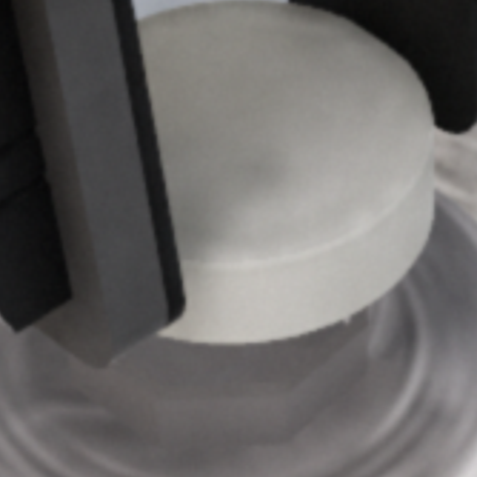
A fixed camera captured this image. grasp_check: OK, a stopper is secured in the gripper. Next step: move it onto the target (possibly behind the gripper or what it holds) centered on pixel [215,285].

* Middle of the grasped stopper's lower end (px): (238, 202)
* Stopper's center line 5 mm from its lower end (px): (235, 153)
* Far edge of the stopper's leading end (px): (236, 74)
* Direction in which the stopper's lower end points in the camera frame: [0.04, 0.78, 0.63]
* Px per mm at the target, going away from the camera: 9.4
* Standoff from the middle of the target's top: 7 mm
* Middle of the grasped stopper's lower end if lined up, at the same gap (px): (214, 221)
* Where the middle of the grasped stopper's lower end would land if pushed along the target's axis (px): (238, 266)
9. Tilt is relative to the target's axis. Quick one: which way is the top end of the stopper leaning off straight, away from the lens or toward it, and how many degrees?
Away from the lens, 2°
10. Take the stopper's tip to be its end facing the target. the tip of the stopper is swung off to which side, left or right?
right
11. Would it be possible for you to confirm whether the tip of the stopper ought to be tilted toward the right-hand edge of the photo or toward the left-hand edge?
It ought to be tilted toward the left-hand edge.
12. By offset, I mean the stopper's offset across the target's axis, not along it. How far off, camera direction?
2 mm too far from the camera.
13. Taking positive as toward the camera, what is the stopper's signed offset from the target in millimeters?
-2 mm
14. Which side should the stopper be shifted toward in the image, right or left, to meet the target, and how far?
Left, 2 mm
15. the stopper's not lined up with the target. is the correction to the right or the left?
to the left
